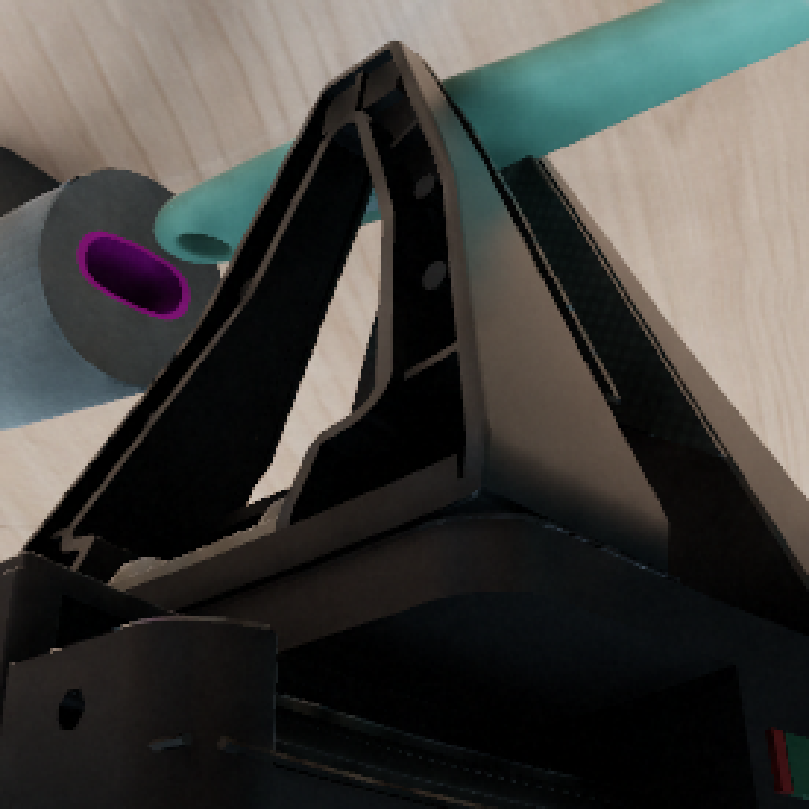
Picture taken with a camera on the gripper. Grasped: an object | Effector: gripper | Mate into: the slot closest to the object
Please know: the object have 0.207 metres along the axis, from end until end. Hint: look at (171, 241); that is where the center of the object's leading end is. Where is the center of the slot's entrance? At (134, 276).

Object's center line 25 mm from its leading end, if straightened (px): (282, 194)
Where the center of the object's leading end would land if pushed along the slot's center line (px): (116, 265)
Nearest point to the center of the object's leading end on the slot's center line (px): (191, 253)
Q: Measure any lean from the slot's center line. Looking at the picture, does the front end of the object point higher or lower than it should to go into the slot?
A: higher
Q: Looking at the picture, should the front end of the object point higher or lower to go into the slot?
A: lower
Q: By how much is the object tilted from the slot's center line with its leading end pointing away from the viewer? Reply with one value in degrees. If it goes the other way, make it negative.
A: -0.4
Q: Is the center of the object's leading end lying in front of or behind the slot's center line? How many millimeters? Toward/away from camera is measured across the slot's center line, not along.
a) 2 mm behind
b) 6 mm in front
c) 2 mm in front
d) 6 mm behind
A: c
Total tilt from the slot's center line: 1.7°
